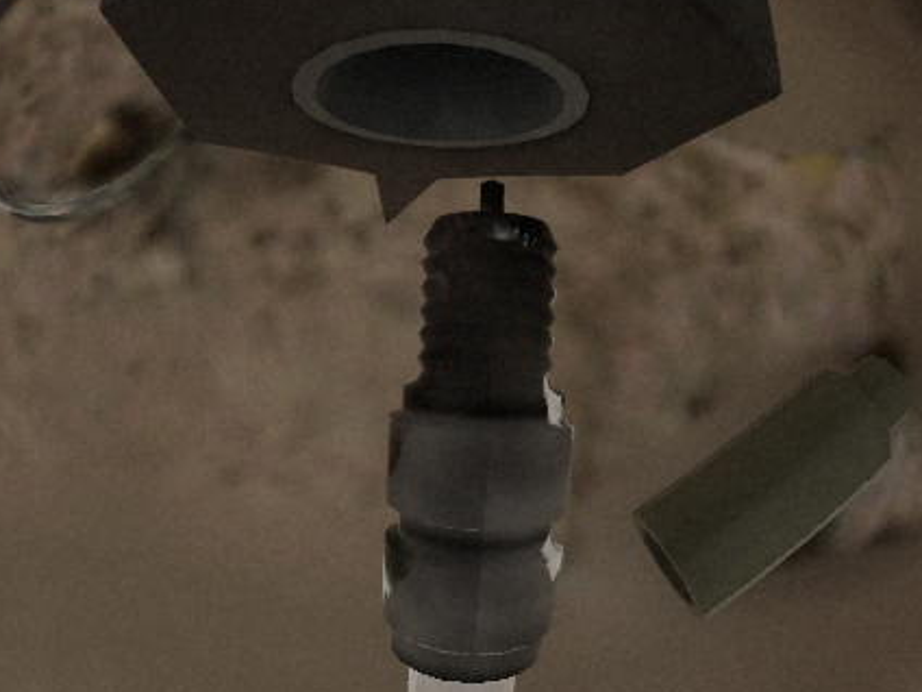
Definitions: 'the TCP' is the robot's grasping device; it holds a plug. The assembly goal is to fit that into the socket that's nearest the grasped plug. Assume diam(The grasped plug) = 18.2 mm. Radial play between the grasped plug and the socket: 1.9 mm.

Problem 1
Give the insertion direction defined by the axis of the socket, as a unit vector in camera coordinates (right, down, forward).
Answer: [0.05, -0.99, -0.09]

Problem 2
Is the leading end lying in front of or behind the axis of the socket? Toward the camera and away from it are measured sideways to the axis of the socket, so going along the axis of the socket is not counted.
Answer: Behind

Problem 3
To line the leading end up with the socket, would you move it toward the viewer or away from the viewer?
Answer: Toward

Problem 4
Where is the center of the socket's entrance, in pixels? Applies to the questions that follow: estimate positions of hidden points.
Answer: (439, 101)

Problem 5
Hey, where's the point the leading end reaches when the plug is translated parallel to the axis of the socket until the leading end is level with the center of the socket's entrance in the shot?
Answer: (493, 132)

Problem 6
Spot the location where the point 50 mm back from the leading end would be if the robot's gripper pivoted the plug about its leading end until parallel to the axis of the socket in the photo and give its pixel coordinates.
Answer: (463, 653)

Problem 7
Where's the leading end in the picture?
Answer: (492, 179)

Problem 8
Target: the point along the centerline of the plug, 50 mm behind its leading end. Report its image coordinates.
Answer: (464, 652)
